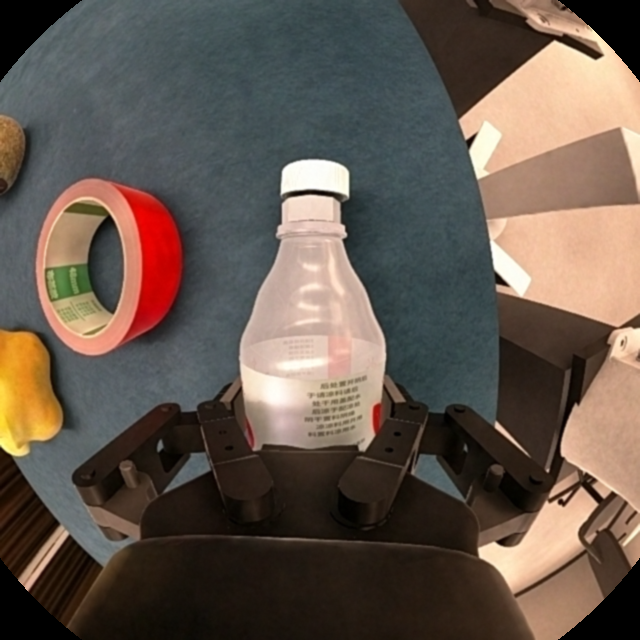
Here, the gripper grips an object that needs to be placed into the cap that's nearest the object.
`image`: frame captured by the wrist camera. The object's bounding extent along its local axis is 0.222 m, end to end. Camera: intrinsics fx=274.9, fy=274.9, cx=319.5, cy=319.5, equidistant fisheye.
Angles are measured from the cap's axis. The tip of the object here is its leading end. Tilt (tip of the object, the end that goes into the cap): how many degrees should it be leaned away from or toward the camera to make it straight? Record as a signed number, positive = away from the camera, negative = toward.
-4°

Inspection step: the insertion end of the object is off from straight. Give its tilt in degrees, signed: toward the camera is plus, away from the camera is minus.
-4°

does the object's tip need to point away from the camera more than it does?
no

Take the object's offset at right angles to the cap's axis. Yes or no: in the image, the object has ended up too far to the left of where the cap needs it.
Yes

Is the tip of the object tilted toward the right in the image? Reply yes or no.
no

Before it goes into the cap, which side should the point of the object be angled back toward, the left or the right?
It should be angled back toward the right.
